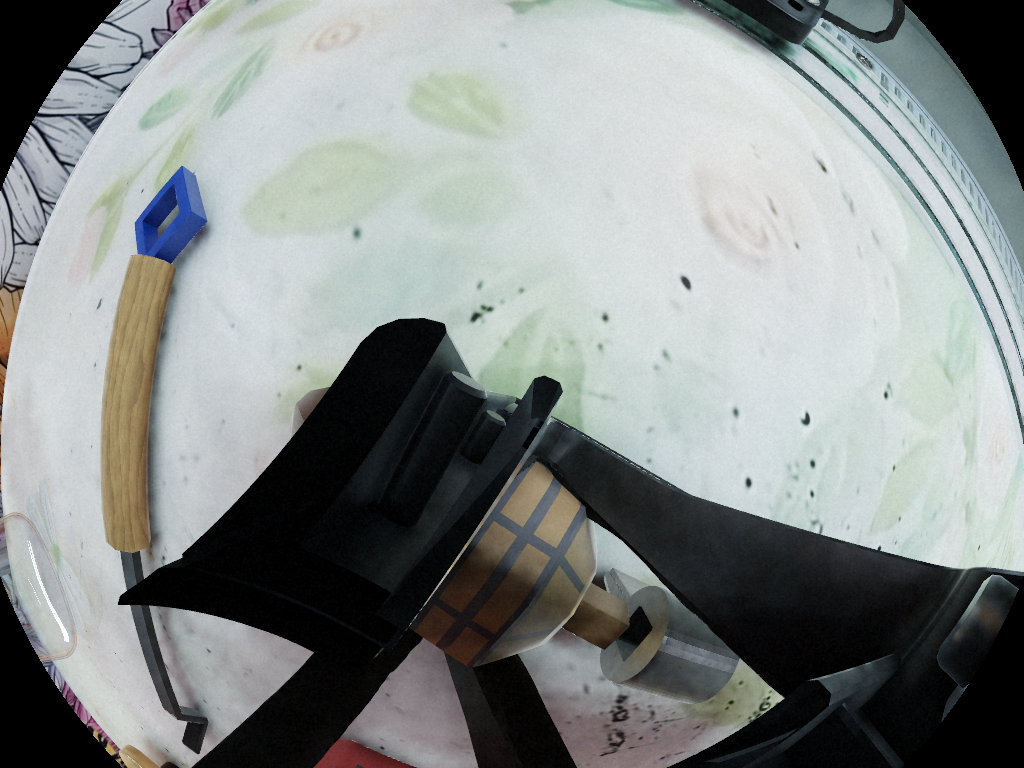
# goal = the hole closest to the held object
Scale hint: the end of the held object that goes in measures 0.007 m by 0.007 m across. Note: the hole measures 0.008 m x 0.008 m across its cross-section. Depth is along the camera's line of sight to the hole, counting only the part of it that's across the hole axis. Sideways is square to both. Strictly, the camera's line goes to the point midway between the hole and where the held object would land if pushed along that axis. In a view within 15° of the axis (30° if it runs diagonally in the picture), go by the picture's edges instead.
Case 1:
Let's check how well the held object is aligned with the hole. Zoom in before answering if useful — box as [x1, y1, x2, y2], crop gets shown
[440, 480, 660, 700]
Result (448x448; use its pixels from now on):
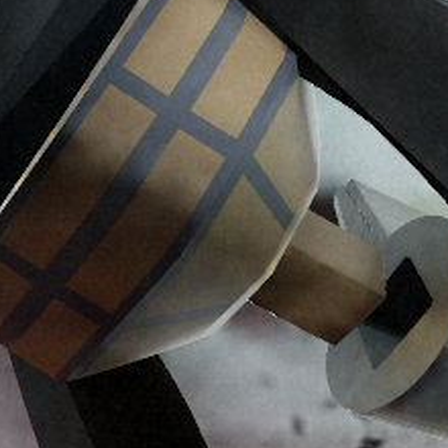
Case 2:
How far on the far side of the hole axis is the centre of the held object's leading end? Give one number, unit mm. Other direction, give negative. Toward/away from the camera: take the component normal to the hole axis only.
2.3
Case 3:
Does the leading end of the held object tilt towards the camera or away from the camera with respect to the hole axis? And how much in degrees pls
Towards, 6°
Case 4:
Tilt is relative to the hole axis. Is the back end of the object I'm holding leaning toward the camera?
No.
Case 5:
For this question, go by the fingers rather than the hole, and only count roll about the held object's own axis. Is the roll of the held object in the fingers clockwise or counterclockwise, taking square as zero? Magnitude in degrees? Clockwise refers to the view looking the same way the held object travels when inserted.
Counterclockwise, 1°
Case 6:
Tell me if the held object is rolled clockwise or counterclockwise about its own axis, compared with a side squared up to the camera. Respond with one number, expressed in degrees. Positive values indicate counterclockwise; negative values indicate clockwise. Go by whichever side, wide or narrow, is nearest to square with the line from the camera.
-32
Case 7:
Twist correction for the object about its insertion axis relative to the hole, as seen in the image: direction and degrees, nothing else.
counterclockwise 9°
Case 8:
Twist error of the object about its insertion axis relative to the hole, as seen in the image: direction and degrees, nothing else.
clockwise 9°
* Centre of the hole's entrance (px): (392, 311)
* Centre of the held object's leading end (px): (361, 299)
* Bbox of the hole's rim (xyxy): [354, 253, 434, 372]
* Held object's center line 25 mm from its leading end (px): (114, 154)
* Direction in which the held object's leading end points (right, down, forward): [0.83, 0.52, -0.19]
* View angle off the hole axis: 59°
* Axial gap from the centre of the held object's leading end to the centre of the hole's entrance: 2.0 mm
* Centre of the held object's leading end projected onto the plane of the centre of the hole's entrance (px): (379, 306)
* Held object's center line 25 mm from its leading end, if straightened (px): (103, 176)
